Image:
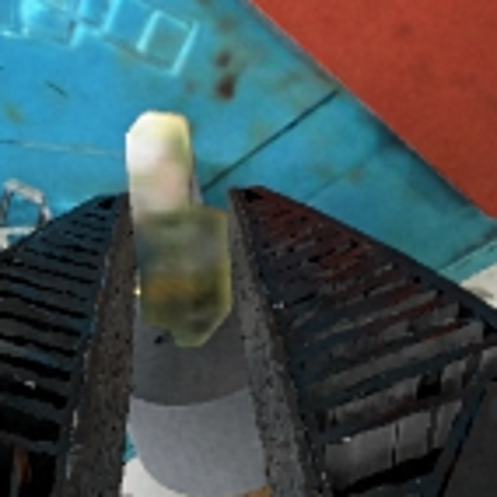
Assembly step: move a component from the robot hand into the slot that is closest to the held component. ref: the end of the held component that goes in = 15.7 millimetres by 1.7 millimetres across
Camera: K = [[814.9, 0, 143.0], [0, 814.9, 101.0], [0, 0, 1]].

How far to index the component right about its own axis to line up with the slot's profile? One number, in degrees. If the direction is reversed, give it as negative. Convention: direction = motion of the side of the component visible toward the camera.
-1.5

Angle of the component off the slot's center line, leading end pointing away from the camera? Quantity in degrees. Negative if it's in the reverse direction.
+3.7

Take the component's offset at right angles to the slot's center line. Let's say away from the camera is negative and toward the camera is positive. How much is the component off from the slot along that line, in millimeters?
+4.8 mm

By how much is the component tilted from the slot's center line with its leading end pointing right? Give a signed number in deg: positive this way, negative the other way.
-4.1

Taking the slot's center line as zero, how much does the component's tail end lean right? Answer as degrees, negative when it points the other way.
+4.1

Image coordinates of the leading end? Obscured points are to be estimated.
(194, 345)

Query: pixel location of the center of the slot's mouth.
(198, 330)

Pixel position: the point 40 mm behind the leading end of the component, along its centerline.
(149, 143)

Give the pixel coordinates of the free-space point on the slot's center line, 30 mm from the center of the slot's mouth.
(152, 186)

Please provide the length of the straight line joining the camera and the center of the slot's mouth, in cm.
14.9 cm

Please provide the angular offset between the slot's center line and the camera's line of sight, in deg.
51.8°

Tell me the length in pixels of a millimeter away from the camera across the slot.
3.7

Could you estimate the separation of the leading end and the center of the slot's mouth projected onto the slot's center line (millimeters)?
1.0 mm

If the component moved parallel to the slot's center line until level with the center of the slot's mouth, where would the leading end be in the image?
(196, 349)
